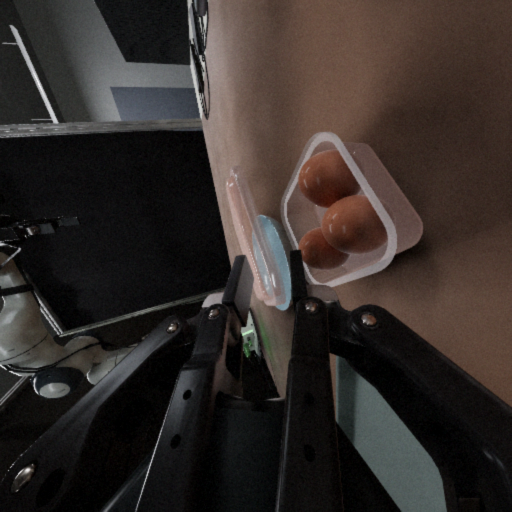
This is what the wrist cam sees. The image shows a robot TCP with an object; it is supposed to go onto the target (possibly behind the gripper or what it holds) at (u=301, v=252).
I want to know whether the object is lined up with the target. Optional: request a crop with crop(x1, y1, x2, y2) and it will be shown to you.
crop(170, 120, 380, 330)
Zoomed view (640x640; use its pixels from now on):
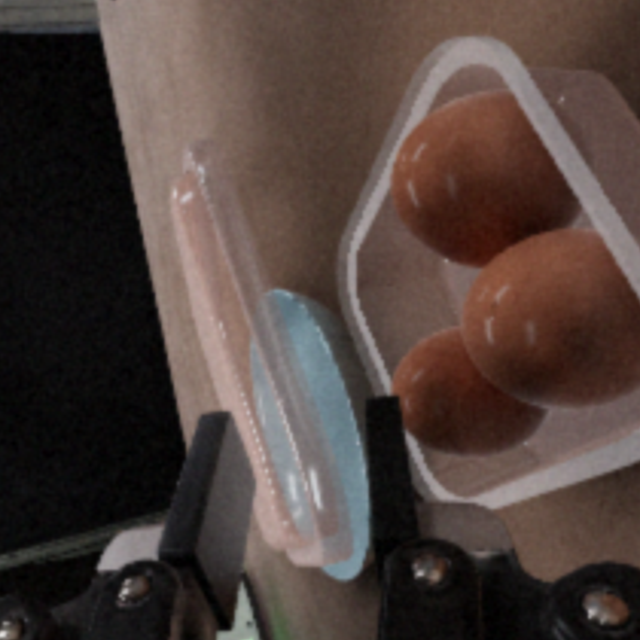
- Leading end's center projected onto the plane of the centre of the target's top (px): (375, 356)
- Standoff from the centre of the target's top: 35 mm
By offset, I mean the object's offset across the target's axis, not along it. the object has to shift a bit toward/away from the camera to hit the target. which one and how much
toward, 8 mm
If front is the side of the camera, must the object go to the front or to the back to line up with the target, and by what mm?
To the front, 8 mm.
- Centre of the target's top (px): (399, 402)
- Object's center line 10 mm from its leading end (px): (231, 391)
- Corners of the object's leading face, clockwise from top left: (198, 88), (373, 558), (306, 561), (221, 308)
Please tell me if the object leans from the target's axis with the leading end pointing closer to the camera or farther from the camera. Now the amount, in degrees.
Closer, 8°
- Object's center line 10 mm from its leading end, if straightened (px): (231, 388)
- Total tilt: 9°
